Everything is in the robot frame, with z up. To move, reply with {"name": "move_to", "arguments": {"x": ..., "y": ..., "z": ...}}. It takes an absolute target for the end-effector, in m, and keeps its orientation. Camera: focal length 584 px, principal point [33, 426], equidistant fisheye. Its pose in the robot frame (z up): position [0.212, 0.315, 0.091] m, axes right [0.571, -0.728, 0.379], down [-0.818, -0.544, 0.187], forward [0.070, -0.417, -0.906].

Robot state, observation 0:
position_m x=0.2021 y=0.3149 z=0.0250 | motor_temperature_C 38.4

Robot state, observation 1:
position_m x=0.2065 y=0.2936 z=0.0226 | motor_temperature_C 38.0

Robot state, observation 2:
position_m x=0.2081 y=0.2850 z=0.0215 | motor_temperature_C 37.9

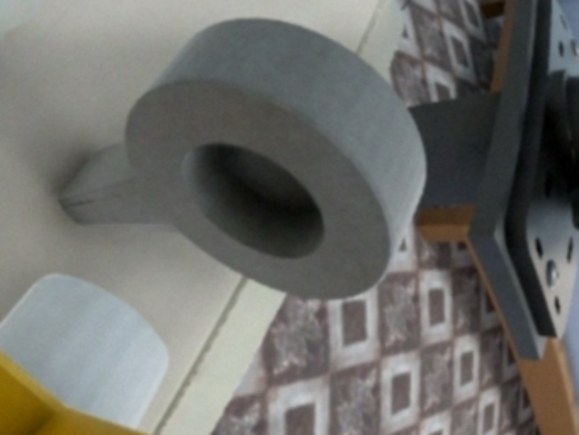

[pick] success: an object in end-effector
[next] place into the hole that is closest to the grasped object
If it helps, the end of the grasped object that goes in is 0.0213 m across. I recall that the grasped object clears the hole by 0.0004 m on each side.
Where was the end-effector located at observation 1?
x=0.2065 y=0.2936 z=0.0226
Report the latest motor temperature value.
37.9 C
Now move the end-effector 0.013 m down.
{"name": "move_to", "arguments": {"x": 0.2081, "y": 0.2850, "z": 0.0085}}
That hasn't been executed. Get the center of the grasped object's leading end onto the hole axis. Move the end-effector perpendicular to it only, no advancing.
{"name": "move_to", "arguments": {"x": 0.2081, "y": 0.2799, "z": 0.0280}}
